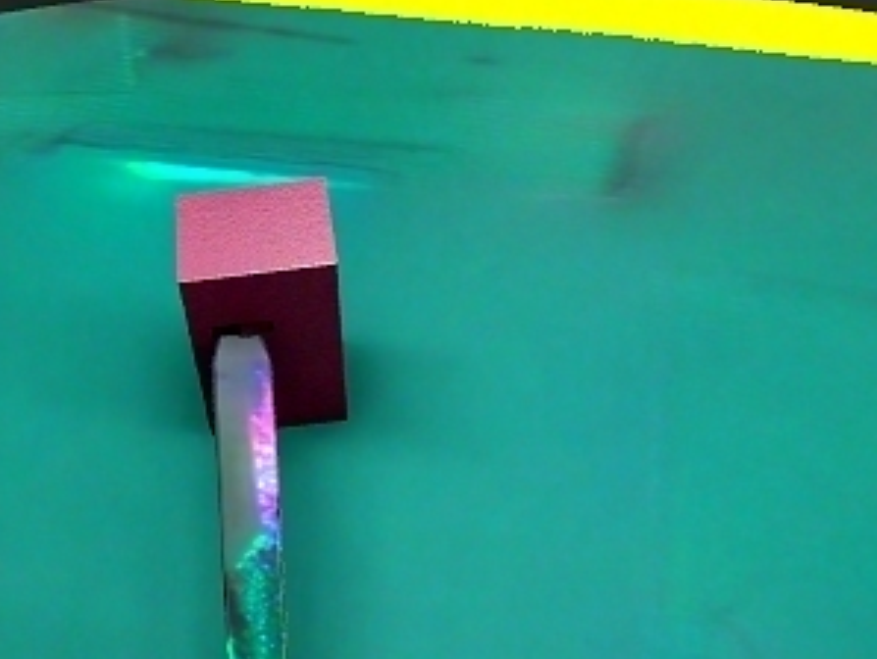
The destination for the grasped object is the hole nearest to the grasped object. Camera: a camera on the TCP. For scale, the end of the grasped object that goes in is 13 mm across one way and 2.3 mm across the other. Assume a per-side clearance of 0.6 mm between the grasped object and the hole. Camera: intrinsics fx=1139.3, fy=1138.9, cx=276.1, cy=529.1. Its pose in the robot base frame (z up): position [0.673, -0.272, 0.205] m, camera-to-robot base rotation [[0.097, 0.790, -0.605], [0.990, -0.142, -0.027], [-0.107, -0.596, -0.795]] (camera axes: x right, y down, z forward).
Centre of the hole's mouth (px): (241, 329)
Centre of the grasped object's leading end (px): (239, 338)
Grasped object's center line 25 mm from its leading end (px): (244, 425)
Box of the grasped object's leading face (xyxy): [215, 334, 263, 342]
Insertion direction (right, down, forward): [-0.06, -0.79, 0.60]
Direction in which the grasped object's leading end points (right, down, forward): [-0.06, -0.82, 0.57]
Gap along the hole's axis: 1.2 mm
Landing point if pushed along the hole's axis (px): (239, 334)

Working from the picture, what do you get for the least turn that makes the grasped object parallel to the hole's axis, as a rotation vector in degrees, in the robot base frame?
[0, -2, 1]

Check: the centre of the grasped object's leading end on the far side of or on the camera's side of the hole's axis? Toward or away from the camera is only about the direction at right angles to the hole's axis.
Far side

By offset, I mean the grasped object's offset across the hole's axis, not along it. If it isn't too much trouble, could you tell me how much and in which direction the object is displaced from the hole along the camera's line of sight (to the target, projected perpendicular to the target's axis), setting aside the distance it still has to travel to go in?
1.5 mm away from the camera

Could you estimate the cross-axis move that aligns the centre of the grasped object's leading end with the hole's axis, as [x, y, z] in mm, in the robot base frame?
[0.0, 0.7, 1.4]

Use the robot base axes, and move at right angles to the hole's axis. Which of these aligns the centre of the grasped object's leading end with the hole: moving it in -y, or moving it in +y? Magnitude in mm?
0.7 mm +y

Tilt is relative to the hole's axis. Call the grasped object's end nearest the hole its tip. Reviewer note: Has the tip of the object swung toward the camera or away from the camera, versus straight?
The tip has swung 2° toward the camera.

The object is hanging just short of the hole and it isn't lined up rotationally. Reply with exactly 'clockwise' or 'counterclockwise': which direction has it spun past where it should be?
clockwise

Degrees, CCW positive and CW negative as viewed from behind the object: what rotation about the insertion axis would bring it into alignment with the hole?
6°
